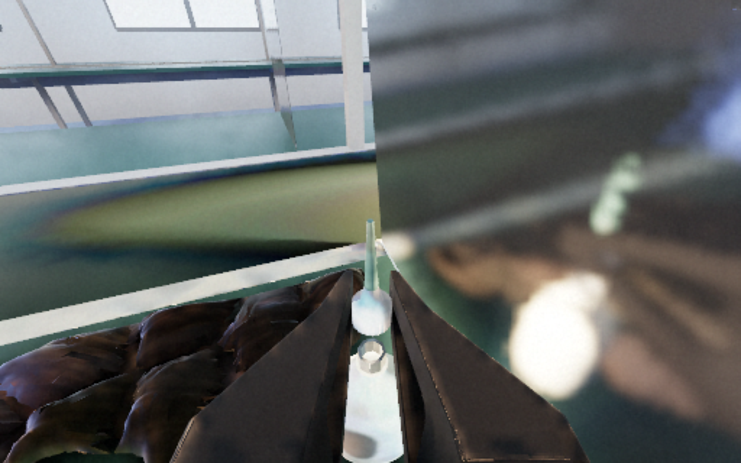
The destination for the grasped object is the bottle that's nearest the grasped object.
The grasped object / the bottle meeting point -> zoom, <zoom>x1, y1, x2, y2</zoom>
<zoom>290, 220, 490, 420</zoom>
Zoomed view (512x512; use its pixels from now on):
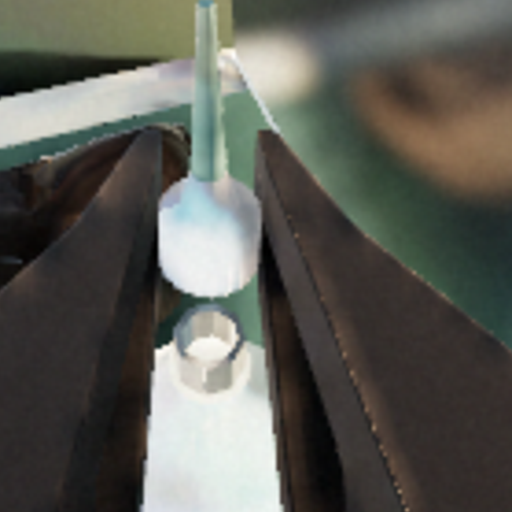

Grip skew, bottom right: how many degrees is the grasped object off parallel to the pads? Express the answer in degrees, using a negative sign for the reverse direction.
1

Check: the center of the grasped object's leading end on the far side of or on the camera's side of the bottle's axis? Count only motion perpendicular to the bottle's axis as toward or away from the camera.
Far side

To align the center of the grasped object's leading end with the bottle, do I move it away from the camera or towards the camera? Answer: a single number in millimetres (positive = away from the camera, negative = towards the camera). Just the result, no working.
-2.7

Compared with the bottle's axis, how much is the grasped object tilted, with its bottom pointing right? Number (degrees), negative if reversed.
0

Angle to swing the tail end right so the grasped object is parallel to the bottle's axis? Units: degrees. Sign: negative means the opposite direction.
0

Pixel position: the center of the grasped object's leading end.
[209, 254]

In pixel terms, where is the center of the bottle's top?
[209, 335]

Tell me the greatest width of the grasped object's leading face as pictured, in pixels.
103

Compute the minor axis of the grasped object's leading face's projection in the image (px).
85

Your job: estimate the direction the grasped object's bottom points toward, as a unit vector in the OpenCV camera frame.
[0.01, 0.83, 0.56]

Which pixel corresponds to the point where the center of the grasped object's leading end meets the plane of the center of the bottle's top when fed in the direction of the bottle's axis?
[210, 320]

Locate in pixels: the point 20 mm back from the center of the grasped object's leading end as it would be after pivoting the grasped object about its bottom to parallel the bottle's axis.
[209, 161]

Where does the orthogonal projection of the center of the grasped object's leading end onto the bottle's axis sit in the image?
[208, 268]
